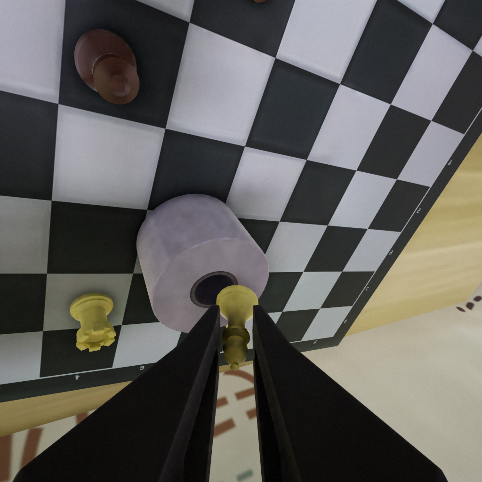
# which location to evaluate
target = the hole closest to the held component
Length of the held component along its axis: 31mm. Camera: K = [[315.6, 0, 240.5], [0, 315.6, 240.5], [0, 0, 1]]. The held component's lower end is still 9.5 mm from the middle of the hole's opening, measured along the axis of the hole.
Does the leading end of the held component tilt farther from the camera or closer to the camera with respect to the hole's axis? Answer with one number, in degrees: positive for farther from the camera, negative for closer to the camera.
14

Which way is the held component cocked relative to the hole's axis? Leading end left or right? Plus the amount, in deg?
19° right

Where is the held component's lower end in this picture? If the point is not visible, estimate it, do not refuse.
(237, 300)

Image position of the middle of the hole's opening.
(214, 290)

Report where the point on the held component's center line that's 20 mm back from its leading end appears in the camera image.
(237, 338)

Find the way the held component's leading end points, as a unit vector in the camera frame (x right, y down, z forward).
[-0.01, -0.50, 0.87]

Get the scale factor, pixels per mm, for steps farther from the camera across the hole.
1.6

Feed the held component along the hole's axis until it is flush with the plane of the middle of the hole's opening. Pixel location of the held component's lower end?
(228, 285)

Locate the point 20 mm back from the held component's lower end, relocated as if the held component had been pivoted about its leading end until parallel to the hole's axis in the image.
(259, 339)
